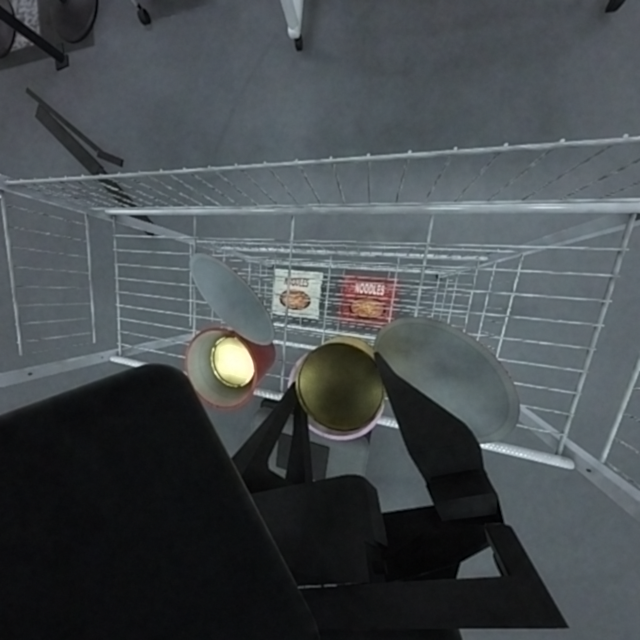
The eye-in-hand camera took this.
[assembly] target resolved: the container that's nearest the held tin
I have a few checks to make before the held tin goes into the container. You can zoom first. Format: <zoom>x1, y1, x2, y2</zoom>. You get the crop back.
<zoom>250, 240, 470, 460</zoom>
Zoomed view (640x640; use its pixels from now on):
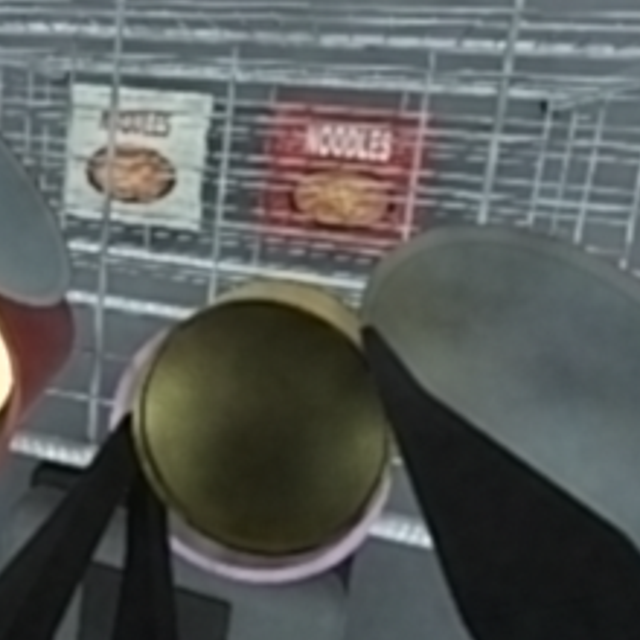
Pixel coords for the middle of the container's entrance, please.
(243, 447)
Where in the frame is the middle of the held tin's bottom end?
(278, 379)
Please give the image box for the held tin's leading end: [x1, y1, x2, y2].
[180, 277, 385, 479]
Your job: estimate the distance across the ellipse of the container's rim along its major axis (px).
267
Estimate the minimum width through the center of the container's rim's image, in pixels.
236
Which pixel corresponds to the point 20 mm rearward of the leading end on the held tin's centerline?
(268, 401)
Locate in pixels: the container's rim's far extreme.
(204, 555)
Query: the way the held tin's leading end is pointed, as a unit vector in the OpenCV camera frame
[0.25, -0.05, 0.97]
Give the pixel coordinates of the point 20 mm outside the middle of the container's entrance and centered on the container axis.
(231, 478)
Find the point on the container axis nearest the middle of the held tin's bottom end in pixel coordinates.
(237, 462)
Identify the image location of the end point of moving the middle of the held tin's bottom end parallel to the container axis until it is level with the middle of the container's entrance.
(282, 367)
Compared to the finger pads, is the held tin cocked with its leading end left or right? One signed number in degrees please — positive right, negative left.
0
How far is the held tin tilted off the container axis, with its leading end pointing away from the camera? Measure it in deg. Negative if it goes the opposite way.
4
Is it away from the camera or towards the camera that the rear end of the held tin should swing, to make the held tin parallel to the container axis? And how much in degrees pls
4° away
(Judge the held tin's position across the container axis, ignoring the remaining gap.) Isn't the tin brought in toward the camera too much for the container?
Yes
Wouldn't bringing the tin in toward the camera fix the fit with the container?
No
